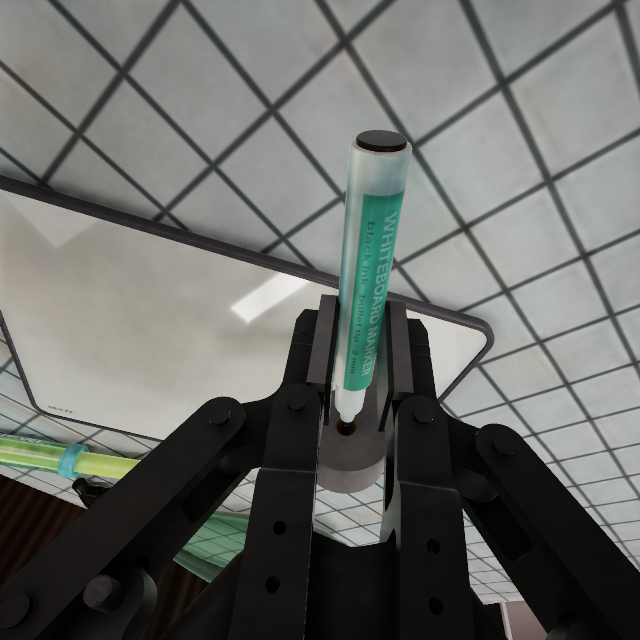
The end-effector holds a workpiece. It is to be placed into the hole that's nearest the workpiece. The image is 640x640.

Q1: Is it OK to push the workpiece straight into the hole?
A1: Yes. It's lined up and straight, so push it straight in.

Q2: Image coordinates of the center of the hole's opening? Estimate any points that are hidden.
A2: (346, 426)

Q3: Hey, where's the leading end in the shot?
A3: (346, 425)

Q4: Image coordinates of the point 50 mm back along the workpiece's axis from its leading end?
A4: (355, 349)

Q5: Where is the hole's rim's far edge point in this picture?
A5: (347, 418)

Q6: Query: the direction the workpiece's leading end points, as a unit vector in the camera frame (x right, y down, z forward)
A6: [-0.02, 0.73, 0.68]

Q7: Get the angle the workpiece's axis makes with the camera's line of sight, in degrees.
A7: 32.6°

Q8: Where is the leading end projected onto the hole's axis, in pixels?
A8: (346, 424)

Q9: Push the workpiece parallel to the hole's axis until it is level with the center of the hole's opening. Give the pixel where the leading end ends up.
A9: (345, 427)
